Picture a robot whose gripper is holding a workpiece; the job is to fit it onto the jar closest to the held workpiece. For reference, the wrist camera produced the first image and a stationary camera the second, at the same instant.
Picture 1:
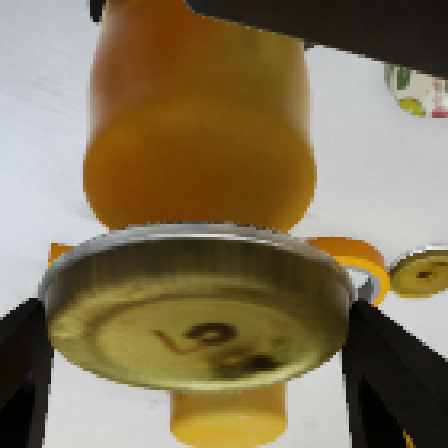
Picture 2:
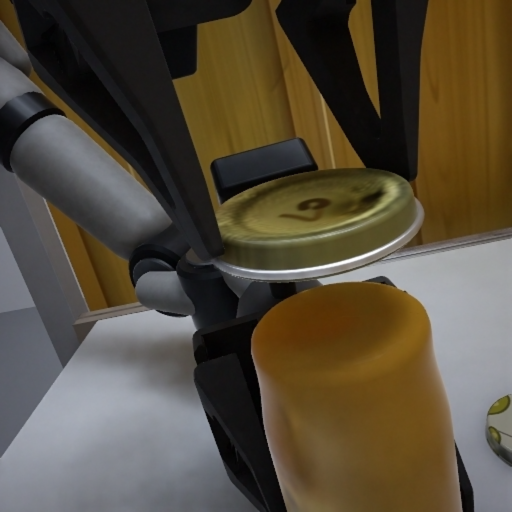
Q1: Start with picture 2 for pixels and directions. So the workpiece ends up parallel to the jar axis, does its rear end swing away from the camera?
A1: Yes

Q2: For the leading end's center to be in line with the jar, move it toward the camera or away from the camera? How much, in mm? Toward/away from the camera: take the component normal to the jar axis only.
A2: 2 mm toward

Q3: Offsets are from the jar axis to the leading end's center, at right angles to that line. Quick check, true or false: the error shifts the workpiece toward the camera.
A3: False

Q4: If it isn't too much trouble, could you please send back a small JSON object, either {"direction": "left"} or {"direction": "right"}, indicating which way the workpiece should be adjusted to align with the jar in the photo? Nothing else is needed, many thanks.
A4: {"direction": "right"}

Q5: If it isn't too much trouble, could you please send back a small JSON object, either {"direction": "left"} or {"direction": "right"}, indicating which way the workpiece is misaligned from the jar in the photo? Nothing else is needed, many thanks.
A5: {"direction": "left"}

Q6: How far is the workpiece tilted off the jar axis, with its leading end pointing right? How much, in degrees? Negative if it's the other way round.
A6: -1
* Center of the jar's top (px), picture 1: (199, 202)
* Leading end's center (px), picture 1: (197, 303)
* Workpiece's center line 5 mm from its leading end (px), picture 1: (196, 327)
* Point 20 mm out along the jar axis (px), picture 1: (199, 281)
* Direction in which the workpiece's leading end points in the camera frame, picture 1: [0.00, -0.76, 0.65]
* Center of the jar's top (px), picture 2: (334, 316)
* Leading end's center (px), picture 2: (311, 231)
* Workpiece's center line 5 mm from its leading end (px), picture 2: (308, 214)
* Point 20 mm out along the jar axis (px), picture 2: (321, 253)
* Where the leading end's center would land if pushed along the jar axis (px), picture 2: (328, 314)
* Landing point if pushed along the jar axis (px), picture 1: (197, 196)

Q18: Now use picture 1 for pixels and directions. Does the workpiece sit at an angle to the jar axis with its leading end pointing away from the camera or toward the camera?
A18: Toward

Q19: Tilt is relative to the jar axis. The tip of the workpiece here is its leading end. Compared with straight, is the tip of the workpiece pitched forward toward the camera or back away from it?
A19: The tip is pitched forward toward the camera.
